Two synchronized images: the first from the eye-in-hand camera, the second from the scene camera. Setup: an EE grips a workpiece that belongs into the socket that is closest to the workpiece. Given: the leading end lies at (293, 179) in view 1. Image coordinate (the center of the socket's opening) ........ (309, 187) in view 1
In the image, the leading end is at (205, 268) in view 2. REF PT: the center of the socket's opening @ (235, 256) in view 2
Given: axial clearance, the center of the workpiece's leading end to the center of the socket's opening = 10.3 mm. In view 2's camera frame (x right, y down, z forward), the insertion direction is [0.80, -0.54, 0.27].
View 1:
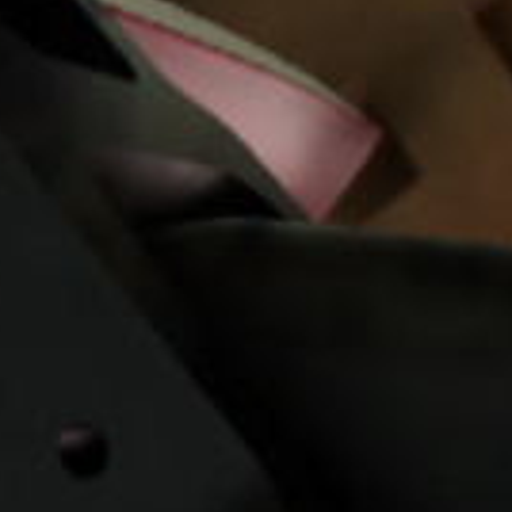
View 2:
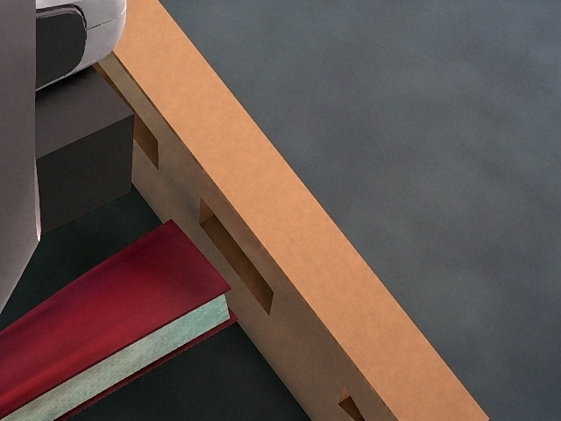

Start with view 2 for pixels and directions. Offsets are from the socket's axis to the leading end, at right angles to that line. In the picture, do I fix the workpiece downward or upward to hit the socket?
Fix it downward in the picture.
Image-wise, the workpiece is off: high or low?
High
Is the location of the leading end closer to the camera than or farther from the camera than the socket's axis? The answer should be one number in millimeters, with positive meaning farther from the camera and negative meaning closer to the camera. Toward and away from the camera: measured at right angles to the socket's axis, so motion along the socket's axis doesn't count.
-2
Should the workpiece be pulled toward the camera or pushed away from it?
pushed
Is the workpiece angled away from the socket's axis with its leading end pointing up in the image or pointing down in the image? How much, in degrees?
down, 1°
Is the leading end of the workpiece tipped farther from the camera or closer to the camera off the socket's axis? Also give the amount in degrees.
farther, 1°
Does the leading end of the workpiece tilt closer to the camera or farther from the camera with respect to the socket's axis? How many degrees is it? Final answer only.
farther, 1°
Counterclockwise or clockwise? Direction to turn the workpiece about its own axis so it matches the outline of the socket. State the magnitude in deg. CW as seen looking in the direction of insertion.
clockwise, 18°
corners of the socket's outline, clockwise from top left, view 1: (207, 196), (357, 74), (422, 177), (261, 300)
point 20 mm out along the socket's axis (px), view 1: (252, 162)
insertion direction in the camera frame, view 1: [0.57, 0.25, 0.78]
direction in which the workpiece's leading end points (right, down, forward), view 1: [0.55, 0.23, 0.80]
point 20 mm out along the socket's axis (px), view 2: (182, 292)
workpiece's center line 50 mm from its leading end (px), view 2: (66, 358)
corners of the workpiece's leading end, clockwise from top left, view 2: (171, 217), (231, 285), (239, 320), (180, 253)
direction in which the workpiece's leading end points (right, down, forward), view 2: [0.80, -0.52, 0.29]
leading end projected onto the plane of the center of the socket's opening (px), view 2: (232, 250)
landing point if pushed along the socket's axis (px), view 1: (321, 191)
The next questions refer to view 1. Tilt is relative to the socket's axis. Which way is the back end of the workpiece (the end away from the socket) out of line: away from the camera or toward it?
Toward it
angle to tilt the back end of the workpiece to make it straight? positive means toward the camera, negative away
-2°
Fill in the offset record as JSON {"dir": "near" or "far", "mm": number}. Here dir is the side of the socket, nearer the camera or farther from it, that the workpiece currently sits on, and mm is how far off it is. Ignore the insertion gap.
{"dir": "near", "mm": 3}
